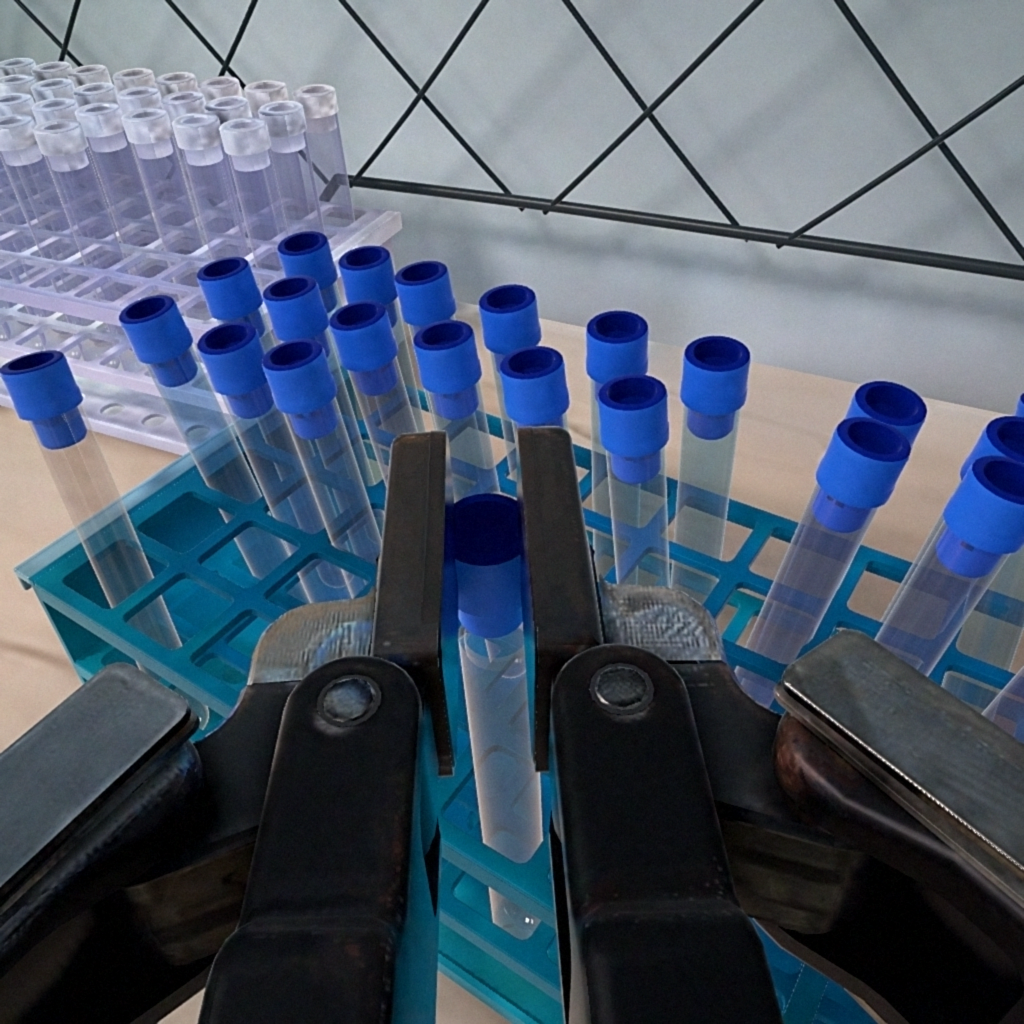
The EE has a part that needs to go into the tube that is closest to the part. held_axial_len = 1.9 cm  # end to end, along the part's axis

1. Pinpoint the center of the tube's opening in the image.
[496, 633]
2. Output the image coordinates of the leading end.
[492, 614]
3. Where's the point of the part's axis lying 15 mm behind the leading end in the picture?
[487, 546]
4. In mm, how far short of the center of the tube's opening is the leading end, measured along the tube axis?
7.2 mm
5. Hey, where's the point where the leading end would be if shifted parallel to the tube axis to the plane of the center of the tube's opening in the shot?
[495, 646]
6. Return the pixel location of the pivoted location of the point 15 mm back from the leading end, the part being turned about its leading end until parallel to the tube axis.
[486, 538]
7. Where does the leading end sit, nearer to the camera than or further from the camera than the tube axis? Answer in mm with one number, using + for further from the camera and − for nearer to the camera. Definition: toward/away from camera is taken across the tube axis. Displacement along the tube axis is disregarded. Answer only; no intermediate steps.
-2.7
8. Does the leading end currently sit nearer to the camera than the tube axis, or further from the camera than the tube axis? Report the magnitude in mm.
Nearer, 2.7 mm
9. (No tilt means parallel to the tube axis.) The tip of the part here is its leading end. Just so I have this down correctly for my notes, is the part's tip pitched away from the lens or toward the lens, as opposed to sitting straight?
Away
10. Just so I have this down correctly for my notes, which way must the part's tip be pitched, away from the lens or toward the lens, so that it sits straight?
Toward
